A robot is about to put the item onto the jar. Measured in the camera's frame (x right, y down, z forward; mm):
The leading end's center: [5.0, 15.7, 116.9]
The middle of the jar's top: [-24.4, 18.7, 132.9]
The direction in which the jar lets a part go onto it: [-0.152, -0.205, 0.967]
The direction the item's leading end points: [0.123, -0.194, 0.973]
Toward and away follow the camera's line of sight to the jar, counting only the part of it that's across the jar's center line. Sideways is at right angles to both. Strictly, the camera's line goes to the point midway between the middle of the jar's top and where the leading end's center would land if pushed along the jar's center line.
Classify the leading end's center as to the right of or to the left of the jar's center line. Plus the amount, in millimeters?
right, 28 mm
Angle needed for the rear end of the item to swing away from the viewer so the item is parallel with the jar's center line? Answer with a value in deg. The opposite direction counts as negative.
3.8
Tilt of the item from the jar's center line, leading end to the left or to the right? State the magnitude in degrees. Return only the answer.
right, 15.3°
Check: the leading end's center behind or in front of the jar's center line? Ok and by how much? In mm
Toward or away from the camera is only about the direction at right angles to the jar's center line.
in front, 1 mm
